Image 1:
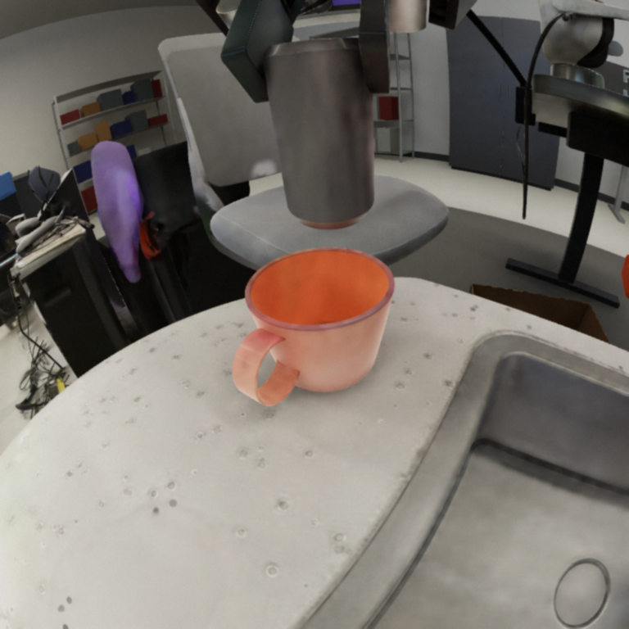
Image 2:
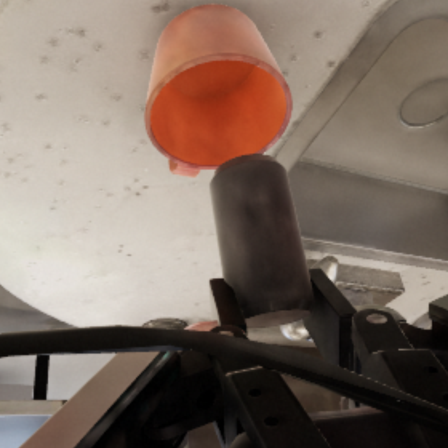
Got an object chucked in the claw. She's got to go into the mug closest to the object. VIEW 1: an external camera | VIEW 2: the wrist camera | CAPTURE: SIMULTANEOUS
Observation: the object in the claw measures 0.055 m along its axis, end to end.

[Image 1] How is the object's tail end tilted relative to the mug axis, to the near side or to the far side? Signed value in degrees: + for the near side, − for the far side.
12

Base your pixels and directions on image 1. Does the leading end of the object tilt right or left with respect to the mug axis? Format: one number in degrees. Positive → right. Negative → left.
0

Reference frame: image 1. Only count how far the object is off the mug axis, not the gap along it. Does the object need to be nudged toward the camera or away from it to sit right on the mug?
Away from it

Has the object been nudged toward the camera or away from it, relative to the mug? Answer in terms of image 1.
Toward it

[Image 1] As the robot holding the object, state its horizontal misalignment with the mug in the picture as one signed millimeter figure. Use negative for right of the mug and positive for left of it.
-6.7 mm

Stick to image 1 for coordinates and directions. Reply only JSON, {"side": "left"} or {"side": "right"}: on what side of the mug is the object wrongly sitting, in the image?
{"side": "right"}
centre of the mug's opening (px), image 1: (318, 279)
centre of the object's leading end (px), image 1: (331, 210)
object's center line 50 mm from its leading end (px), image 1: (316, 56)
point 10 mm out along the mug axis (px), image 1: (316, 255)
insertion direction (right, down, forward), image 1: [0.10, 0.79, 0.61]
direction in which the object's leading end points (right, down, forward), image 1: [0.10, 0.65, 0.75]
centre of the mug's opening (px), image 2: (218, 120)
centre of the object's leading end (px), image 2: (245, 171)
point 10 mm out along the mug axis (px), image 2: (221, 139)
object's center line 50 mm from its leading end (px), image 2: (271, 305)
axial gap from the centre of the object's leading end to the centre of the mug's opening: 27.3 mm
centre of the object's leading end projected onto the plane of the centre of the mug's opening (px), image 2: (236, 118)
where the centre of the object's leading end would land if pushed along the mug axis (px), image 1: (336, 279)

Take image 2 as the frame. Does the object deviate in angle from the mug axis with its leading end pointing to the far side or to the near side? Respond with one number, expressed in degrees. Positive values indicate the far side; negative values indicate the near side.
-12

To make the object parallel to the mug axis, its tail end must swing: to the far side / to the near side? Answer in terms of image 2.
near side
